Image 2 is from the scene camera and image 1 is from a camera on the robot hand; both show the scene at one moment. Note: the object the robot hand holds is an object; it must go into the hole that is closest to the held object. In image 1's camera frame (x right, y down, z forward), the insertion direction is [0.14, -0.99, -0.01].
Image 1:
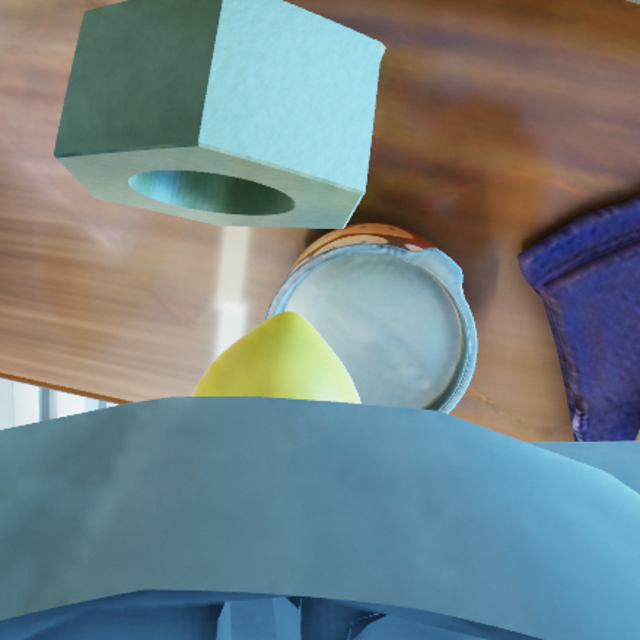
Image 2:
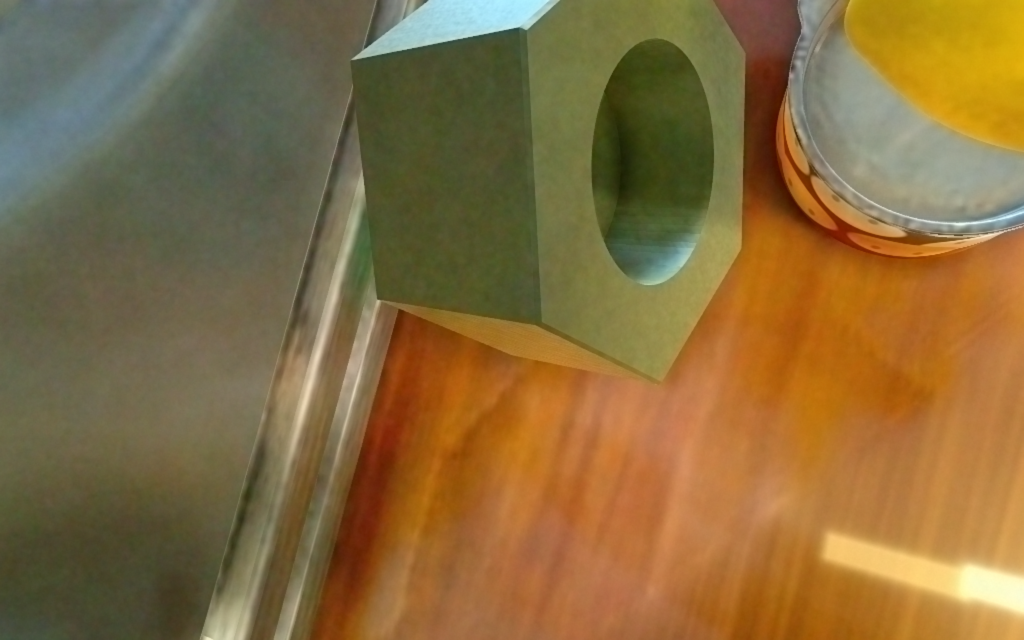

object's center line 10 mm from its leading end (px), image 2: [926, 8]
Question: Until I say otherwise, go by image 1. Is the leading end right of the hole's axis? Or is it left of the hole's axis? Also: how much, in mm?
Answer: right, 21.1 mm
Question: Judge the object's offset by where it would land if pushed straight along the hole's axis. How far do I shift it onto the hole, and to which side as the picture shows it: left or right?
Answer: 21.1 mm to the left
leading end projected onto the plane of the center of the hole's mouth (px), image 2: [690, 45]
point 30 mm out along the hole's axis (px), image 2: [862, 161]
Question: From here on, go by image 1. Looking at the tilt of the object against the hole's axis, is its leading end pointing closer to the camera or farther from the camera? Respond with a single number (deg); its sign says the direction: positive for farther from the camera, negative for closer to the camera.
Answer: 4
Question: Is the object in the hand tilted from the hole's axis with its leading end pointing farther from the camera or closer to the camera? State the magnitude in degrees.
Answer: farther, 4°
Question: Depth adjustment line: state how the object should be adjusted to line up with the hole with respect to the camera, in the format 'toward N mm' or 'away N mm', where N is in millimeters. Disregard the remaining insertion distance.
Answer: away 1.2 mm
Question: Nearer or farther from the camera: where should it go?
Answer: farther
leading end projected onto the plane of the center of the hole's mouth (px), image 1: [304, 206]
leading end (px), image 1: [290, 311]
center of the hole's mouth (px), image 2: [660, 165]
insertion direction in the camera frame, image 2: [-0.75, -0.12, 0.65]
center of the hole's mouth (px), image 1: [211, 194]
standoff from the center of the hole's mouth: 23.9 mm
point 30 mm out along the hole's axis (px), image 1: [192, 326]
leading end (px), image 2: [846, 23]
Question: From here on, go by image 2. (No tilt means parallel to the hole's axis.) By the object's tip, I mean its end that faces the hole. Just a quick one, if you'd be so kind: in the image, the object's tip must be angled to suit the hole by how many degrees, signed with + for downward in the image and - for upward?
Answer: -2°
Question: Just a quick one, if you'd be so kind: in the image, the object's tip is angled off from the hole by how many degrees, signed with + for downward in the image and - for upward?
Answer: +2°
